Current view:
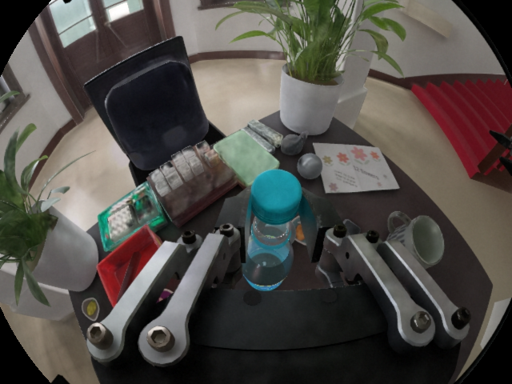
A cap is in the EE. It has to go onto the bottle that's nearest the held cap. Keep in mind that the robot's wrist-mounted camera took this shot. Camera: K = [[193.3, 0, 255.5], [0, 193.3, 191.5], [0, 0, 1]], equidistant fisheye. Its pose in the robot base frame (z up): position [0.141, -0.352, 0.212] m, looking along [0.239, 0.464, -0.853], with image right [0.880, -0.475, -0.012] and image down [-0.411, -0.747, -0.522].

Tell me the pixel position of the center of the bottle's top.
(272, 222)
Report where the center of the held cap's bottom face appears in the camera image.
(274, 202)
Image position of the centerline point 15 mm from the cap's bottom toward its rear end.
(276, 190)
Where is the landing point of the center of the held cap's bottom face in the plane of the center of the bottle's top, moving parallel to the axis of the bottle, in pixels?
(274, 207)
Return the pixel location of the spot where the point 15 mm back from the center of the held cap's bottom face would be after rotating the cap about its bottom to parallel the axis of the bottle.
(276, 190)
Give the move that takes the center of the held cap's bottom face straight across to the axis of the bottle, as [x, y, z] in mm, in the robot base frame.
[-6.5, -8.9, 0.0]
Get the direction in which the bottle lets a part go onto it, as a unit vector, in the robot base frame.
[0.00, 0.00, -1.00]
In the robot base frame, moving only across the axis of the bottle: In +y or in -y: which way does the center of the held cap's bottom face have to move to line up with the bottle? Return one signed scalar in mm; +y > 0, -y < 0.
-8.9
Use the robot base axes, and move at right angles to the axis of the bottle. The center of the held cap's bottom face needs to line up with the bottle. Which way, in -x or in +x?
-x
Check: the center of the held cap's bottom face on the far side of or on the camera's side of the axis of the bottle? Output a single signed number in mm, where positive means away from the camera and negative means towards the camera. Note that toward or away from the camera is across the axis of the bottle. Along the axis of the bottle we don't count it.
11.1
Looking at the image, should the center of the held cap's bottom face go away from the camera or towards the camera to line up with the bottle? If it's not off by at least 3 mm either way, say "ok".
towards
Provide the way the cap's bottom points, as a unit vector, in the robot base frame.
[0.02, 0.02, -1.00]
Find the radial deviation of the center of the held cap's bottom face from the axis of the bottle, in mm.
11.1 mm
